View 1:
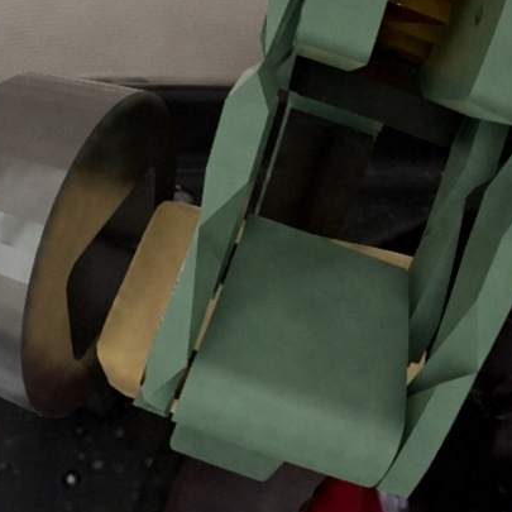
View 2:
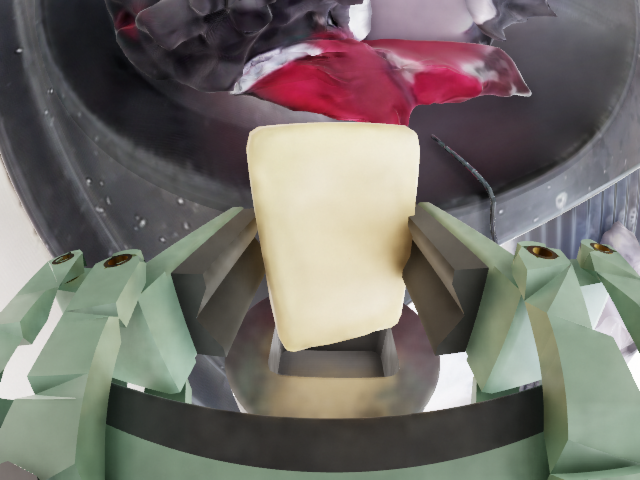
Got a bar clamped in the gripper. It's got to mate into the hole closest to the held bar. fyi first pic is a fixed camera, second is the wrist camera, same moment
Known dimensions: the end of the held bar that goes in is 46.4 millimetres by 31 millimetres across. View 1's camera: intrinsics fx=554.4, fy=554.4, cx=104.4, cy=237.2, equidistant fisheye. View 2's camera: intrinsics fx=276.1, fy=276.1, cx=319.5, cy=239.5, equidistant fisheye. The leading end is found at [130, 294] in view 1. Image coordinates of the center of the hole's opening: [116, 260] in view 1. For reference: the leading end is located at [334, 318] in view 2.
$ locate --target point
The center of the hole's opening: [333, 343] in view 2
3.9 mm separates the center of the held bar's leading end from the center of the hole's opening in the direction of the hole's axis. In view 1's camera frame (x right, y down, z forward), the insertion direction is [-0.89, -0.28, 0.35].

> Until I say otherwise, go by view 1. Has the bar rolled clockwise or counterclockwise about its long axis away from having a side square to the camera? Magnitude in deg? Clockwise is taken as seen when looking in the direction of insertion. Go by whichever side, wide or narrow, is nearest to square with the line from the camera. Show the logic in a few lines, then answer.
Across its leading end, its midline runs from [98, 369] to [158, 227]
Square to the camera, that would run from [106, 374] to [154, 214]
So it's rolled about 24° clockwise
Answer: Clockwise, 24°

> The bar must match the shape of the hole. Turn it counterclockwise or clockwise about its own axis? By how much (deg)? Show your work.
Across its leading end, its midline runs from [98, 369] to [158, 227]
Matched to the hole, that would run from [96, 356] to [159, 242]
So it's rolled about 17° counterclockwise
Answer: Clockwise, 17°

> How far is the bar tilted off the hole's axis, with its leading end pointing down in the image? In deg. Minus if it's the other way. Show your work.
Leading end at [130, 294]
50 mm back along its center line: [323, 349]
If it were straight, that would be at [321, 356]
The difference has a component of 7.5 px up in the image
At about 4.2 px/mm, that's 7.5 / 4.2 = 1.8 mm
Its tail end leans asin(1.8 / 50) = 2° that way, so its leading end points down in the image
Answer: +2

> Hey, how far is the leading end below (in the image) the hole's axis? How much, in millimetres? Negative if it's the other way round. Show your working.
Leading end at [130, 294], hole at [116, 260]
Gap along the axis ≈ 3.9 mm
Pushed straight in, it lands at [117, 289]
Its miss has a component of 27.2 px down in the image
Scale that way ≈ 4.01 px/mm
Offset = 27.2 / 4.01 = 6.8 mm
Answer: +6.8

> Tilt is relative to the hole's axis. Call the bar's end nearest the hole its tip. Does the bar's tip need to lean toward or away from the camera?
It needs to lean away from the camera.

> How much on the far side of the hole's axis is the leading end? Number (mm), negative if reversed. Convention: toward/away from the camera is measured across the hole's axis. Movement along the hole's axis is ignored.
+7.3

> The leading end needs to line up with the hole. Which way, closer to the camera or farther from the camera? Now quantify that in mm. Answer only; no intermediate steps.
Closer, 7.3 mm
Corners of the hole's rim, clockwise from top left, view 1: [156, 158], [152, 250], [74, 370], [64, 275]
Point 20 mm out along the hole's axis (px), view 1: [194, 285]
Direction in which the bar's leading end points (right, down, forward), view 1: [-0.92, -0.25, 0.32]
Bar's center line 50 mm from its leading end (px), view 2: [332, 196]
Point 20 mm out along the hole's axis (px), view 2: [336, 304]
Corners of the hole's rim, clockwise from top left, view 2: [277, 313], [388, 316], [402, 376], [264, 374]
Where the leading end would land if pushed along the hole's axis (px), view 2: [333, 325]
